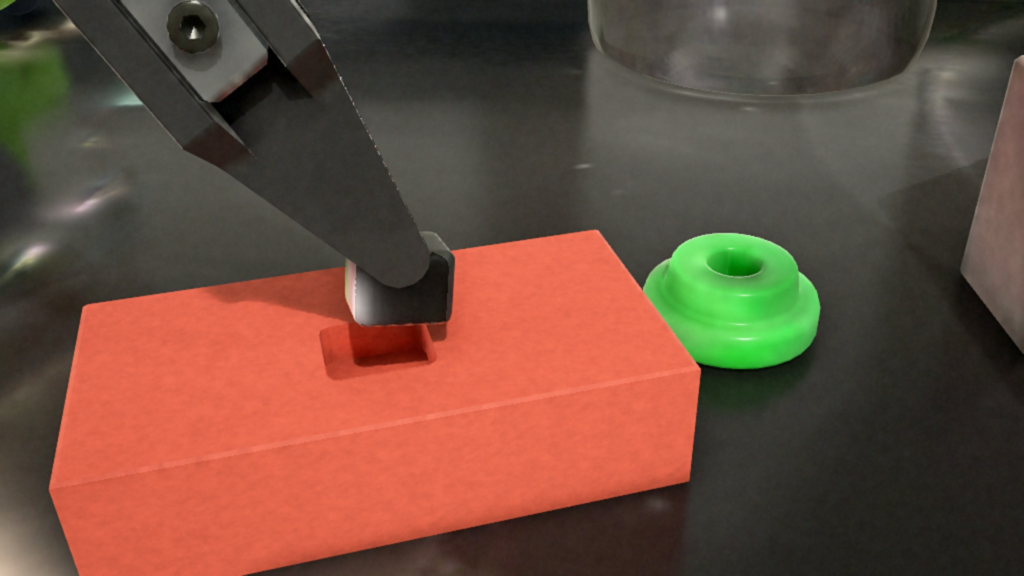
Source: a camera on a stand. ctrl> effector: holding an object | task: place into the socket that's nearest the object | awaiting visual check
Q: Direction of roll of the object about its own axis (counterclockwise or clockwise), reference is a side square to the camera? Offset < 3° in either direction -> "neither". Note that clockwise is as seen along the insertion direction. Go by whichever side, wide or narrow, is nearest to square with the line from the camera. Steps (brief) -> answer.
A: Across its leading end, its midline runs from (349, 315) to (443, 311)
Square to the camera, that would run from (349, 312) to (445, 315)
So it's rolled about 12° counterclockwise
Answer: Counterclockwise
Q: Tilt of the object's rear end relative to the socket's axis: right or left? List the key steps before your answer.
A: Leading end at (397, 313)
10 mm back along its center line: (400, 248)
If it were straight, that would be at (391, 254)
The difference has a component of 8.9 px right
At about 7.13 px/mm, that's 8.9 / 7.13 = 1.2 mm
Its rear end leans asin(1.2 / 10) = 7° that way, so its leading end points left
Answer: Right
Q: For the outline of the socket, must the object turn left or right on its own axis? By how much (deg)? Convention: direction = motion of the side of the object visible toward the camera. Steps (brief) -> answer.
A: Across its leading end, its midline runs from (349, 315) to (443, 311)
Matched to the socket, that would run from (349, 315) to (444, 312)
So it's rolled about 2° right
Answer: Left, 2°
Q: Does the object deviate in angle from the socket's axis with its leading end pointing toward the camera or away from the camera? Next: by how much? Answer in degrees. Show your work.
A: If it were straight, the object would be seen about 57° from end-on
It's seen about 69° from end-on
Its rear end leans 69 - 57 = 12° away from the camera, so its leading end points toward the camera
Answer: Toward, 12°
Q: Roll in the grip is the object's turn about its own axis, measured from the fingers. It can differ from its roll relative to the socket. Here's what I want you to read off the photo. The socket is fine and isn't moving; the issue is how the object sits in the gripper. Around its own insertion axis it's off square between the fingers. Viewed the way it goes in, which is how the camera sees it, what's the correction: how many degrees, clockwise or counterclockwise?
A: 5 degrees clockwise
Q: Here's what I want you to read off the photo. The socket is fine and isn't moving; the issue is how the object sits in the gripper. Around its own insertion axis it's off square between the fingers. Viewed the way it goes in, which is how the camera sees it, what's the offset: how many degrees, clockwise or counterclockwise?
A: 5 degrees counterclockwise
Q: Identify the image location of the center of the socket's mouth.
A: (377, 345)
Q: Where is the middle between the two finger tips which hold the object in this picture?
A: (423, 264)
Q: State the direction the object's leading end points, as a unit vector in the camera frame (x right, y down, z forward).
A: [-0.07, 0.94, 0.32]
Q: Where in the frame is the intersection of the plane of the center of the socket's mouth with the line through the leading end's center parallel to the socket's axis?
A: (400, 343)
